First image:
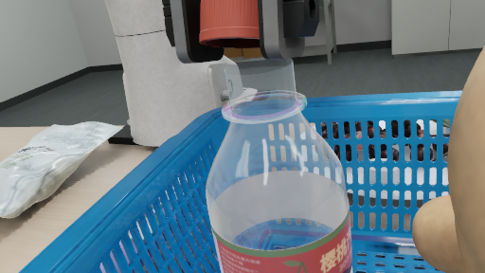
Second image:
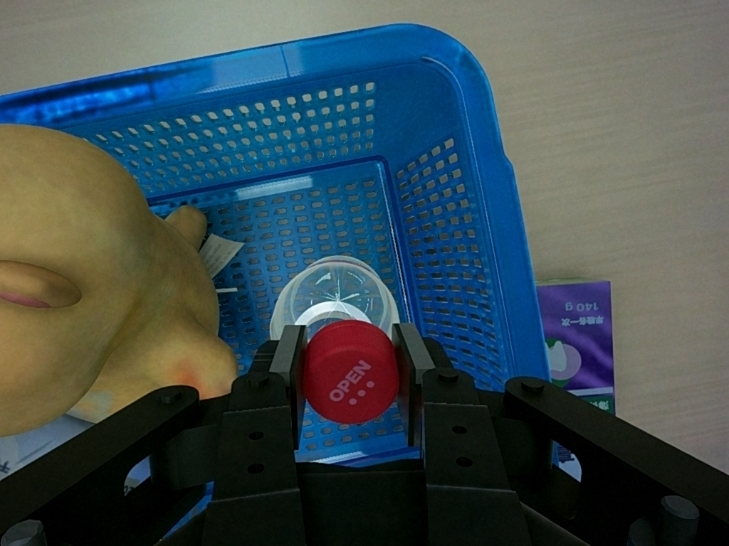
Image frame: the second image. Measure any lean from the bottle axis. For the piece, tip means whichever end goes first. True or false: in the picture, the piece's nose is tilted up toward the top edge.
True

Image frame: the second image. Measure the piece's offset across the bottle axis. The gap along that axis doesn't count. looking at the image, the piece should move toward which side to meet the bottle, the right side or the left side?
the left side

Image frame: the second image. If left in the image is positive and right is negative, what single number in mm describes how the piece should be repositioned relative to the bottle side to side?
+6.0 mm
